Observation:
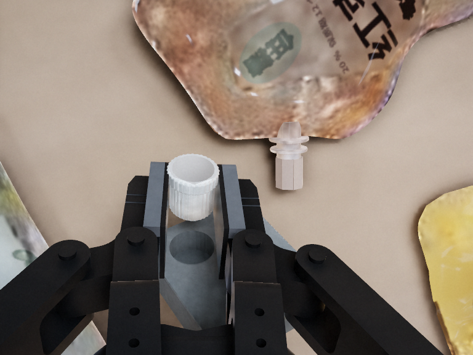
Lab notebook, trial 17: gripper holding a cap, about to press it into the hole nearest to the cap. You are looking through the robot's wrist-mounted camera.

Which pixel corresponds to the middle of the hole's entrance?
(191, 247)
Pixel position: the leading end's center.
(191, 207)
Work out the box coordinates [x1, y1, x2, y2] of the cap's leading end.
[169, 193, 213, 222]
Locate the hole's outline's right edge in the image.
(214, 246)
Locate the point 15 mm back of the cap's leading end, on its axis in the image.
(193, 175)
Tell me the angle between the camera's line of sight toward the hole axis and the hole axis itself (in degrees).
43°
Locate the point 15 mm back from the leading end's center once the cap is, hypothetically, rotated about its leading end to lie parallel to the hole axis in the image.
(190, 175)
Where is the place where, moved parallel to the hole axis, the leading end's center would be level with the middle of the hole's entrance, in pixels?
(192, 243)
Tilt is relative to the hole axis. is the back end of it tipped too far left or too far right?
right
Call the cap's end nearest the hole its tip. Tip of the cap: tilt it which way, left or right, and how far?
4° to the right
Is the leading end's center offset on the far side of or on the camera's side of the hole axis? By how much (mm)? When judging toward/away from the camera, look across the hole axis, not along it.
far side, 1.7 mm
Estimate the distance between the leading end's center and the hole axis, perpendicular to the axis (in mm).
1.8 mm
